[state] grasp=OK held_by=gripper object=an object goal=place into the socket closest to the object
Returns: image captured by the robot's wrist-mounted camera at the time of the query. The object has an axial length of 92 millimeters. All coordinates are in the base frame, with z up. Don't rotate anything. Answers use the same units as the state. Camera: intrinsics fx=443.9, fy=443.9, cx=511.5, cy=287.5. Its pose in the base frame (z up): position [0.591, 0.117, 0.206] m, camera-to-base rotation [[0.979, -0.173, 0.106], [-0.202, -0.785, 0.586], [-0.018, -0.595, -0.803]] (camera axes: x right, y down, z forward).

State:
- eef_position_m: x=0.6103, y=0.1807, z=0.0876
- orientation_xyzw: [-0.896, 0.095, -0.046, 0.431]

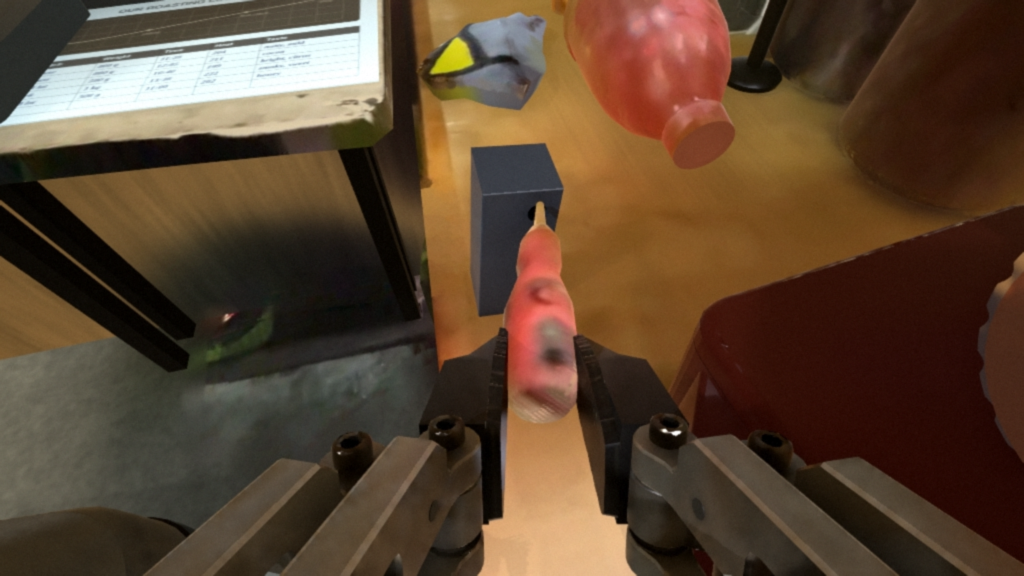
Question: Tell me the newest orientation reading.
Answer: [-0.896, 0.095, -0.046, 0.431]

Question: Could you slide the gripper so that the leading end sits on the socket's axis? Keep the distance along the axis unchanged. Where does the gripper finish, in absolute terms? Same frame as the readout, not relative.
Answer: x=0.6103, y=0.1807, z=0.0802
